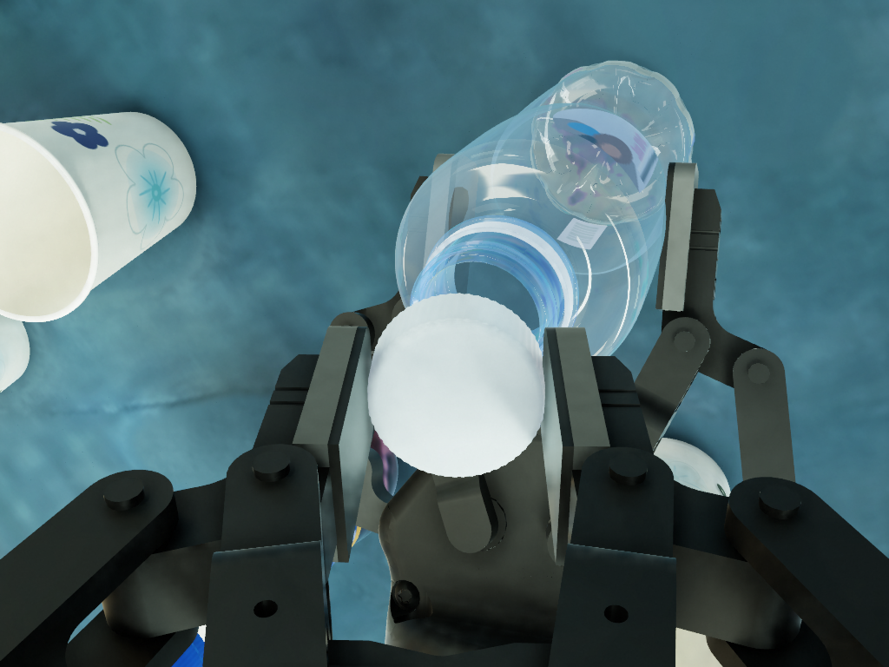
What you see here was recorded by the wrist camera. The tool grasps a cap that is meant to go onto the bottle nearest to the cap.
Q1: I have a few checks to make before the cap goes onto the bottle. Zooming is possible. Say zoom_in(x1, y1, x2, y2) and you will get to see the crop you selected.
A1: zoom_in(330, 160, 670, 500)
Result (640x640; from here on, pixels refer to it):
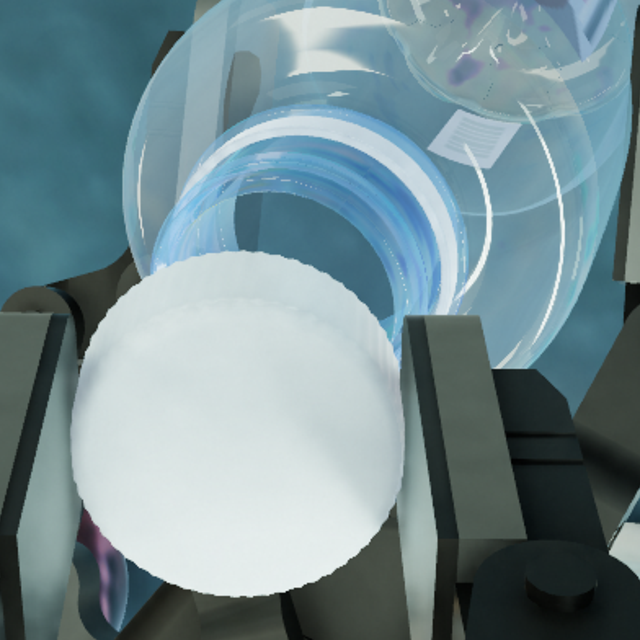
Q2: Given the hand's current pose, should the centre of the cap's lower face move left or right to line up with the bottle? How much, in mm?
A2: 0 mm
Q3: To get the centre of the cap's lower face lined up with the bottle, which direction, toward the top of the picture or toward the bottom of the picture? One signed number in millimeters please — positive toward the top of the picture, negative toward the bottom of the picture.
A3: +6
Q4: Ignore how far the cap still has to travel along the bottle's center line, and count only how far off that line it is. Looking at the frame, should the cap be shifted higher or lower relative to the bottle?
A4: Higher
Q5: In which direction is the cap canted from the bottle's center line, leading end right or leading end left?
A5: Left
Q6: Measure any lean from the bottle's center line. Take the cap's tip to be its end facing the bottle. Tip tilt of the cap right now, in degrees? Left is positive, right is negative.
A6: +15°
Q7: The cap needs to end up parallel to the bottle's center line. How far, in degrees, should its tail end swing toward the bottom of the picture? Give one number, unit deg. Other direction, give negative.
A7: -1
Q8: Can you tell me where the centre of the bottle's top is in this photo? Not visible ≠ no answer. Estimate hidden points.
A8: (277, 305)
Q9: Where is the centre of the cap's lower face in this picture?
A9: (240, 400)
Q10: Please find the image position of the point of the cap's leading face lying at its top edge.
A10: (241, 249)
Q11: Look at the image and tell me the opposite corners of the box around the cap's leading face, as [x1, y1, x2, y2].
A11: [78, 249, 403, 540]
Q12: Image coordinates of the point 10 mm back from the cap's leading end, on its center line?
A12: (237, 448)
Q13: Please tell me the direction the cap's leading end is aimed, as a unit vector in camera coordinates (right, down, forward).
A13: [0.04, -0.41, 0.91]
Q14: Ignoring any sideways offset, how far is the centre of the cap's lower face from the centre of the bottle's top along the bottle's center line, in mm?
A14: 12 mm
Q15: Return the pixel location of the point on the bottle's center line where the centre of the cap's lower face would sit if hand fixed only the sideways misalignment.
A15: (245, 348)
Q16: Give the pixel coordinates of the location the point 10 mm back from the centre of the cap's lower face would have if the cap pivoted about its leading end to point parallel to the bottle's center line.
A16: (209, 443)
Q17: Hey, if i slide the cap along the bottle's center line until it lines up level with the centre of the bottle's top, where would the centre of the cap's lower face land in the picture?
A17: (272, 355)
